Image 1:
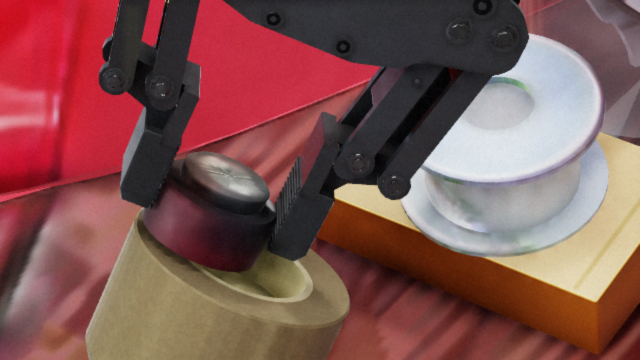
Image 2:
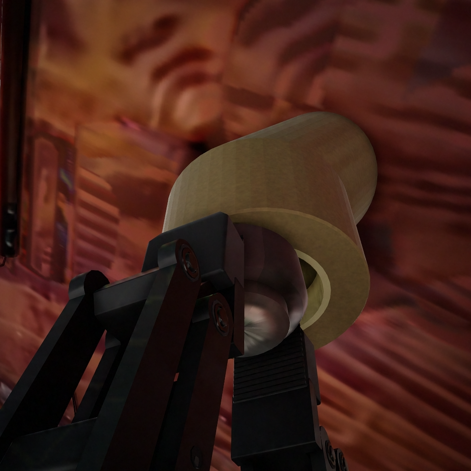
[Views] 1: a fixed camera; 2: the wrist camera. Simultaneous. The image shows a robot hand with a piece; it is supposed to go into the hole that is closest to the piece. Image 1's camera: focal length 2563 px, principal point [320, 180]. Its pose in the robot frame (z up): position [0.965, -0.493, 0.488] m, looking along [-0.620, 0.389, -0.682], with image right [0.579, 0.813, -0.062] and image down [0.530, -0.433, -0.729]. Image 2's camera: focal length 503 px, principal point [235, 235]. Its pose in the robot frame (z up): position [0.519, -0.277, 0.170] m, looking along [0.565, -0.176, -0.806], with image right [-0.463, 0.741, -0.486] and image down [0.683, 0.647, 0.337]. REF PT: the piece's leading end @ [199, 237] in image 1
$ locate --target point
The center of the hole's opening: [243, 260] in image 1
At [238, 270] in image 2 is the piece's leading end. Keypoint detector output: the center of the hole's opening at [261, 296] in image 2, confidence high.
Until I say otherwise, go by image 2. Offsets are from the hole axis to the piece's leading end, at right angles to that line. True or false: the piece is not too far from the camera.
True

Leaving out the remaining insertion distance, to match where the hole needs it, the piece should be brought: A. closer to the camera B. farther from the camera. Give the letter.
B

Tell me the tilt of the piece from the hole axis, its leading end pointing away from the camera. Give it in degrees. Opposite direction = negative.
-1

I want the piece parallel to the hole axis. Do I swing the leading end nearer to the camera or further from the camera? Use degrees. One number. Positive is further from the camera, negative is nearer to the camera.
1

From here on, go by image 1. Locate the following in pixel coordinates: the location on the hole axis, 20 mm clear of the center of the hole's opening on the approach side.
[276, 187]

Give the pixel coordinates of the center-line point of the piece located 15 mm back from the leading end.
[224, 182]

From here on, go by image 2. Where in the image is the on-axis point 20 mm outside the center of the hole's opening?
[264, 362]

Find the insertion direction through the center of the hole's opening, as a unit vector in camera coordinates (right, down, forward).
[0.01, -0.63, 0.77]

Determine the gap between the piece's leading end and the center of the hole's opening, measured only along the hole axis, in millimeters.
1.9 mm

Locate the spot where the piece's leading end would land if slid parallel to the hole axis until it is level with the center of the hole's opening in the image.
[238, 265]

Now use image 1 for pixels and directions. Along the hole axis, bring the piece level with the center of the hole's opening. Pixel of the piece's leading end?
[196, 244]

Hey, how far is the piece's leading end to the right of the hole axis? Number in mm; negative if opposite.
-11.6
